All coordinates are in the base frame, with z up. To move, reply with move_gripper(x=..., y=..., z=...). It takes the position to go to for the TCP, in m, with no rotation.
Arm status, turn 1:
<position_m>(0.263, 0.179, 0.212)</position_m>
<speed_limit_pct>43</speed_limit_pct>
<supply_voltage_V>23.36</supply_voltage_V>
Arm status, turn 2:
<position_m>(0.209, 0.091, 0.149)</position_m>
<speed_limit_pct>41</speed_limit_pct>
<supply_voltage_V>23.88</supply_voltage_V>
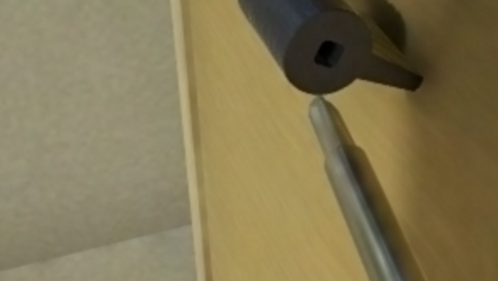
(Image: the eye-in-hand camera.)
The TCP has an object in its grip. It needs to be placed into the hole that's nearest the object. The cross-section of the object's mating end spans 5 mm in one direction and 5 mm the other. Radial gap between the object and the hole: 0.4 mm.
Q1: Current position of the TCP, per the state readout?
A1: (0.209, 0.091, 0.149)
